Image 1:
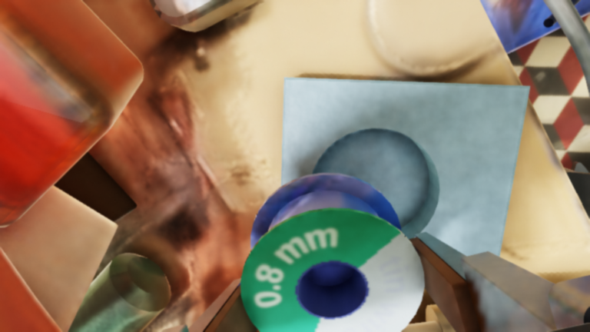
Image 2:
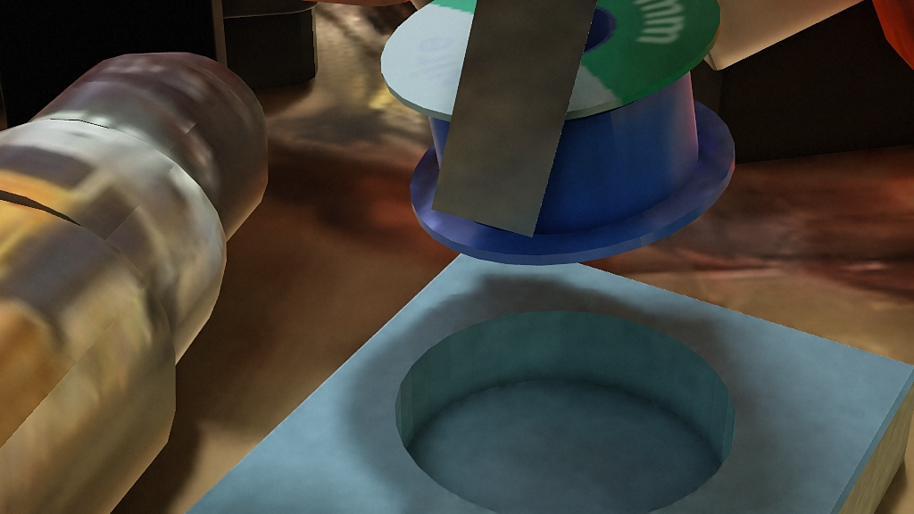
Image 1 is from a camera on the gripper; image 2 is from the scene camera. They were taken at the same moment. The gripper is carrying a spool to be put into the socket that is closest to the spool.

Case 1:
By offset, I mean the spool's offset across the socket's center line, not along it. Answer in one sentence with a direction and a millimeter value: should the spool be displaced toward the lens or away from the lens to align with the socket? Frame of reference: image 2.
It should be displaced 23.7 mm toward the lens.
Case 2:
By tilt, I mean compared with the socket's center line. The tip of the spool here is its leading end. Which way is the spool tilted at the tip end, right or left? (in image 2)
Right
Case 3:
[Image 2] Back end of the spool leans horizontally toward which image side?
Left
